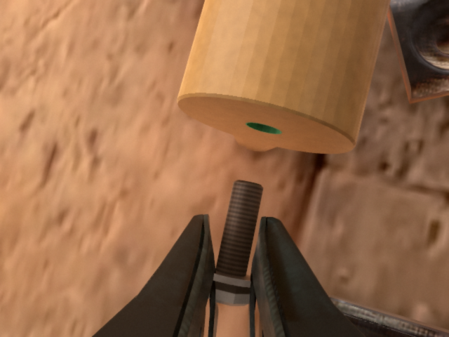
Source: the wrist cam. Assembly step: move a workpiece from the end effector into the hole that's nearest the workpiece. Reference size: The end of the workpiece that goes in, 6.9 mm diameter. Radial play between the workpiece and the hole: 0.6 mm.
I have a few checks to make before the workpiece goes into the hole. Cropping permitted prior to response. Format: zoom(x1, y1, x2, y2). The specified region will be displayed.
zoom(130, 60, 400, 330)
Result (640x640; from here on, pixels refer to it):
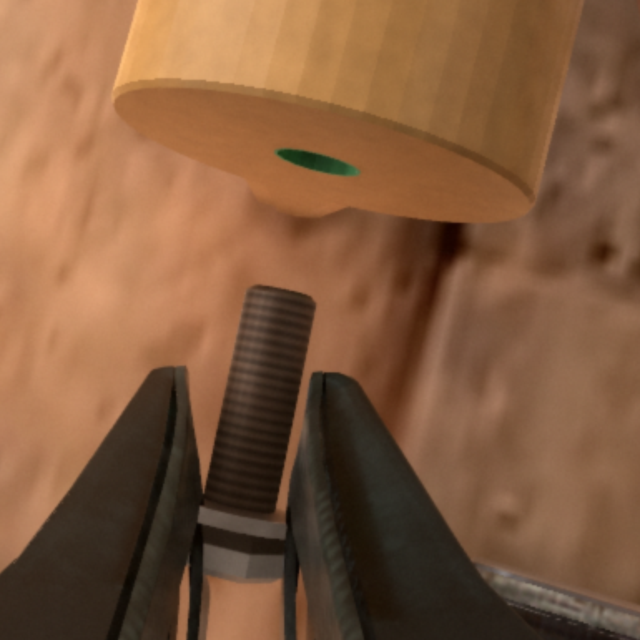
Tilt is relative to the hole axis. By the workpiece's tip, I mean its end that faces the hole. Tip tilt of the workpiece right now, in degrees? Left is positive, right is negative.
+3°
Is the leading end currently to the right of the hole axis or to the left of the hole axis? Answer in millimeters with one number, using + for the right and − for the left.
-0.1
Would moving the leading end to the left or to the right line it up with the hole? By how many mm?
Right, 0.1 mm
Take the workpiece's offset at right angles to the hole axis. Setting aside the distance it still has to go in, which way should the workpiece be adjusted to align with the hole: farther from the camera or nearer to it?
Farther
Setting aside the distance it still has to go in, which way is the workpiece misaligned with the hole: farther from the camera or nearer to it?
Nearer
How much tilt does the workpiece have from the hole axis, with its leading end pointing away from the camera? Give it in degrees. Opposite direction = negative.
0
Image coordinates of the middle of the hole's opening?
(317, 162)
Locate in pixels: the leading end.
(282, 290)
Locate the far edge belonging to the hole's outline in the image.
(315, 170)
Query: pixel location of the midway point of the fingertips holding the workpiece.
(241, 428)
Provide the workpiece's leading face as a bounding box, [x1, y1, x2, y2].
[247, 283, 317, 298]
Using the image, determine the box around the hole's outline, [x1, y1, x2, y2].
[278, 149, 356, 175]
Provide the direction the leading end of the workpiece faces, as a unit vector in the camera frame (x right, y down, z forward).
[0.20, -0.97, 0.10]
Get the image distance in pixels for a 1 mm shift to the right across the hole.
10.3
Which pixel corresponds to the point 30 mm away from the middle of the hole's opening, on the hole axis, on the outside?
(237, 464)
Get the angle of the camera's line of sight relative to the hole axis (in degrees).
78°
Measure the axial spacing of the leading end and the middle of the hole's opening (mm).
13.1 mm
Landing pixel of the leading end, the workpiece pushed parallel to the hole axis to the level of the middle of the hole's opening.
(316, 158)
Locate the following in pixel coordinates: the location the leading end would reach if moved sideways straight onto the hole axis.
(283, 292)
